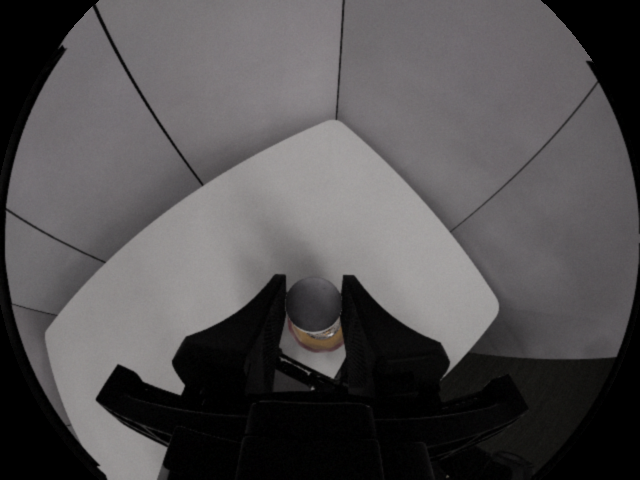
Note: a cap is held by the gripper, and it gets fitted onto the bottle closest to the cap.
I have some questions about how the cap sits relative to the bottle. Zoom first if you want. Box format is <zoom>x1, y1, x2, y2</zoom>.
<zoom>260, 260, 360, 360</zoom>
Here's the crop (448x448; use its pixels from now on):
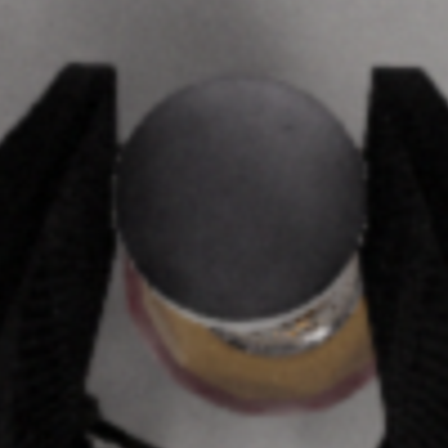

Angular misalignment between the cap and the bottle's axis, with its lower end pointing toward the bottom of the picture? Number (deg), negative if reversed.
7.8
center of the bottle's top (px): (276, 262)
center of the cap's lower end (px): (242, 213)

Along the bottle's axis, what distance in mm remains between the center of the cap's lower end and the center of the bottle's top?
Hard to tell when looking along the axis: about 23 to 39 mm. A look from the side would help.

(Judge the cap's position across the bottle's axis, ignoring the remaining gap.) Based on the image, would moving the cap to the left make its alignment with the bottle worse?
Yes

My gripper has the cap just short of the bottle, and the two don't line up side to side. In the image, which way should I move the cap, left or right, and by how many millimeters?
Right, 4.4 mm
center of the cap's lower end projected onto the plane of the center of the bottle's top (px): (247, 224)
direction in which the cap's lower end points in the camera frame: [0.00, 0.48, 0.88]

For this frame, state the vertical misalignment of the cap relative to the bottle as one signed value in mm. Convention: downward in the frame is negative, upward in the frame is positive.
+5.9 mm
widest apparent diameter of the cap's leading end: 236 px
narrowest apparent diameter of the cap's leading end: 227 px
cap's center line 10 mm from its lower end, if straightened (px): (240, 208)
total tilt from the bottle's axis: 7.8 degrees
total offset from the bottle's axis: 7.4 mm
